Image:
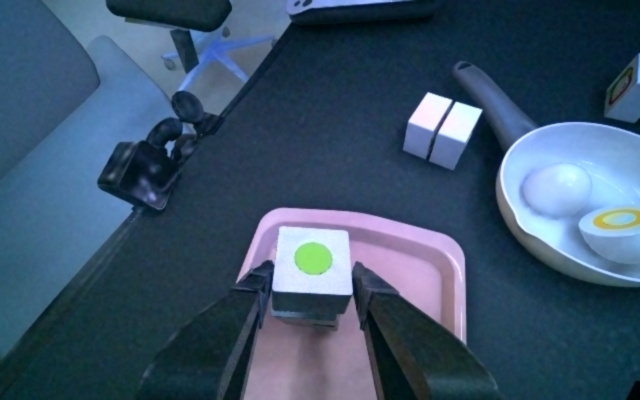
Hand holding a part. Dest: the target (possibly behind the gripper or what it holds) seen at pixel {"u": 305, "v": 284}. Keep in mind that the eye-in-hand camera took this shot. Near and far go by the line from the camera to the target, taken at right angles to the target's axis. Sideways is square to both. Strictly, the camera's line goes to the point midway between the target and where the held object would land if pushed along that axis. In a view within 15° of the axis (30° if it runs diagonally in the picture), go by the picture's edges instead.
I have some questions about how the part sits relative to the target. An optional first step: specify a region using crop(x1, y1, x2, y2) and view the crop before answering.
crop(250, 230, 390, 370)
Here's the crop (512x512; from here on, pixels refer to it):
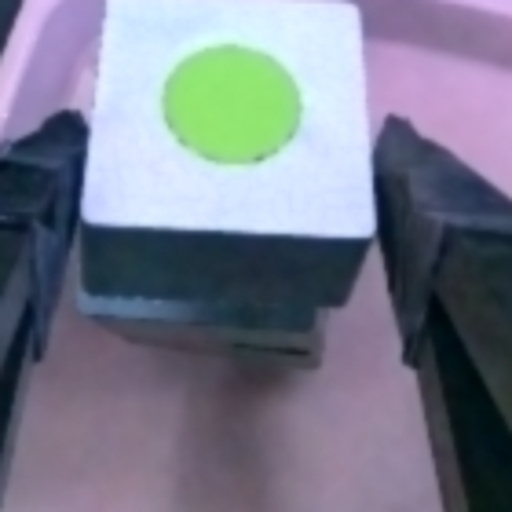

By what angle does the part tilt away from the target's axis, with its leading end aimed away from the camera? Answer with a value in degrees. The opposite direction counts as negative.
-5

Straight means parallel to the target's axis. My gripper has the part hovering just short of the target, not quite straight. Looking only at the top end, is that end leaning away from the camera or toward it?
Away from the camera.

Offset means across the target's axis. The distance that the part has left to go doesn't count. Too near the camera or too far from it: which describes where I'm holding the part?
Too near the camera.

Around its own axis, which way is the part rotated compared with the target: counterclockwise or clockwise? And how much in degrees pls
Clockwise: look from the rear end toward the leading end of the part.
5° counterclockwise

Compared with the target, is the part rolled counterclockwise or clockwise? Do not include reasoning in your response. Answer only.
Counterclockwise

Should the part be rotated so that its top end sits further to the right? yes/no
no

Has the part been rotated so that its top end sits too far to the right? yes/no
yes

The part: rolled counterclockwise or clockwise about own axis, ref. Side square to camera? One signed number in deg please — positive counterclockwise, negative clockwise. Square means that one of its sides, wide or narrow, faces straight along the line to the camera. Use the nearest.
7

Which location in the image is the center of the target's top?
[204, 198]

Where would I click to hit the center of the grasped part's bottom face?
[219, 181]

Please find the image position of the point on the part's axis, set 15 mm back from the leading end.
[228, 127]

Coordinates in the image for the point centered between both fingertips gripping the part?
[226, 132]

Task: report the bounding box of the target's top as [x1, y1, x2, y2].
[69, 80, 329, 333]

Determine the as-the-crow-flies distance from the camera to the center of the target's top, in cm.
18.0 cm

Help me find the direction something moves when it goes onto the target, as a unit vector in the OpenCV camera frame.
[0.12, 0.49, 0.86]

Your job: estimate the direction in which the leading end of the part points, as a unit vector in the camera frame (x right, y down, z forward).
[-0.11, 0.69, 0.72]

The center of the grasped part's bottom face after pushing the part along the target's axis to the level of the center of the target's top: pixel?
[230, 202]
